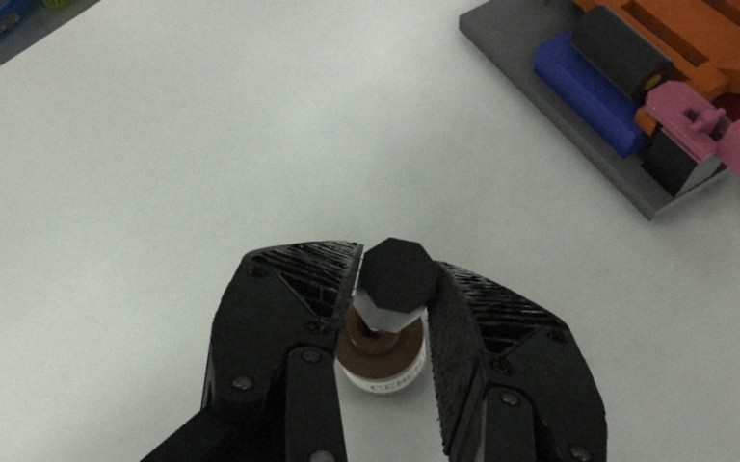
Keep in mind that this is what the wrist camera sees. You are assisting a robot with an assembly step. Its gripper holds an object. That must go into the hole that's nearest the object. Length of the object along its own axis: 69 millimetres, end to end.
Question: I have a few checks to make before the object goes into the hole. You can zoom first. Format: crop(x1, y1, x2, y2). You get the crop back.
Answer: crop(340, 280, 440, 380)
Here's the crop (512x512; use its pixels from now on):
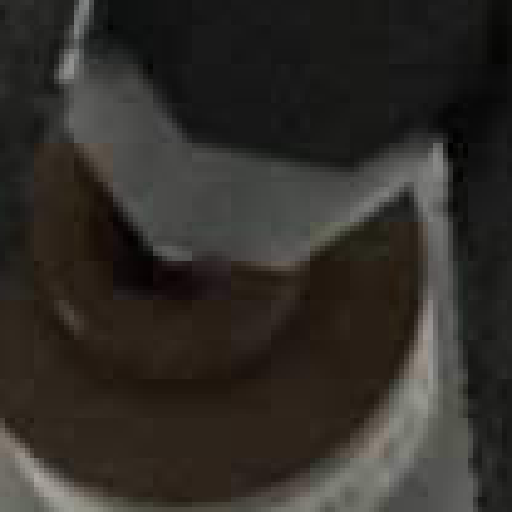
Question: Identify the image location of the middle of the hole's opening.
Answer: (168, 211)
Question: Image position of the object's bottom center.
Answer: (174, 238)
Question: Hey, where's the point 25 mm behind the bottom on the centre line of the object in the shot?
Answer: (210, 161)
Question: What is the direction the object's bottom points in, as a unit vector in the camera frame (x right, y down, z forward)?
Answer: [-0.10, 0.37, 0.92]
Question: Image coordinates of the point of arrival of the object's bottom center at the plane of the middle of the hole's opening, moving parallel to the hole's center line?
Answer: (175, 242)
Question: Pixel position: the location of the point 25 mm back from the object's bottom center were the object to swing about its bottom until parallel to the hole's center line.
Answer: (137, 125)
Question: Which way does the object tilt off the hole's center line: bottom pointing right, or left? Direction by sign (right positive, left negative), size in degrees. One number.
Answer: -10
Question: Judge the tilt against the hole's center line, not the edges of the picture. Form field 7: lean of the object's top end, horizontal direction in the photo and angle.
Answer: Right, 10°
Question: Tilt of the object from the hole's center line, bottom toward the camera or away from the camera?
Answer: away
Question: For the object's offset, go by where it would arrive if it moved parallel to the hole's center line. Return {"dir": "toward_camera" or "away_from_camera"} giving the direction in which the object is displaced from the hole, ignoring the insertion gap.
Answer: {"dir": "toward_camera"}
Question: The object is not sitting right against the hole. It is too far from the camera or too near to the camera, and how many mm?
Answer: Too near to the camera, by 2.6 mm.
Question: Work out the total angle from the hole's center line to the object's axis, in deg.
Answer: 13°
